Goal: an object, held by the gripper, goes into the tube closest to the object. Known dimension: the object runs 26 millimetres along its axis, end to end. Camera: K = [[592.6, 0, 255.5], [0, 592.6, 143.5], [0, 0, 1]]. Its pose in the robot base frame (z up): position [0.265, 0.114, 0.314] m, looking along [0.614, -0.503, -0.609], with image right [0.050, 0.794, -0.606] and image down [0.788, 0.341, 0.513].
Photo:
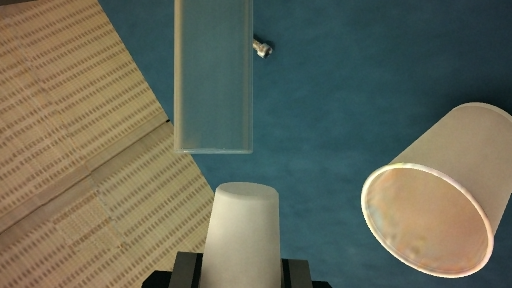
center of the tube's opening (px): (213,153)
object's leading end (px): (247,188)
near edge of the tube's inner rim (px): (212,153)
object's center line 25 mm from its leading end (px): (239,286)
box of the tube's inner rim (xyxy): [178, 153, 248, 153]
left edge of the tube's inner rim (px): (178,153)
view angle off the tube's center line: 89.9 deg
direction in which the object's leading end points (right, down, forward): [0.08, -0.98, -0.16]
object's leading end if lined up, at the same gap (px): (213,185)
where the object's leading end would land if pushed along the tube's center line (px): (247,153)
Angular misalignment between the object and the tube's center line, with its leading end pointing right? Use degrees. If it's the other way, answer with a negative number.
4.2
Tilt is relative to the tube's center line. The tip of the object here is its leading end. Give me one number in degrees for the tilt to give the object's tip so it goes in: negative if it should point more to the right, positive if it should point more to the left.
+4.2°
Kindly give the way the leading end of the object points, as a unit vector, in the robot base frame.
[-0.87, -0.19, -0.46]
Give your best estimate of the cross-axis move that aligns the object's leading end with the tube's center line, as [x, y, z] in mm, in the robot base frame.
[8.4, -14.4, -2.8]
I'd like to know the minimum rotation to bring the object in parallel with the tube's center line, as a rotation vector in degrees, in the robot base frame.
[-3, -6, 9]
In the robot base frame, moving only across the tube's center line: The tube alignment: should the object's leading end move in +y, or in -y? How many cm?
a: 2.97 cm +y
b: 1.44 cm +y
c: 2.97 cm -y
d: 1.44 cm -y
d
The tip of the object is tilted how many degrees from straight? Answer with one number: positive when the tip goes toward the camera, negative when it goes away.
+10.3°
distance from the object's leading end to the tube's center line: 1.69 cm
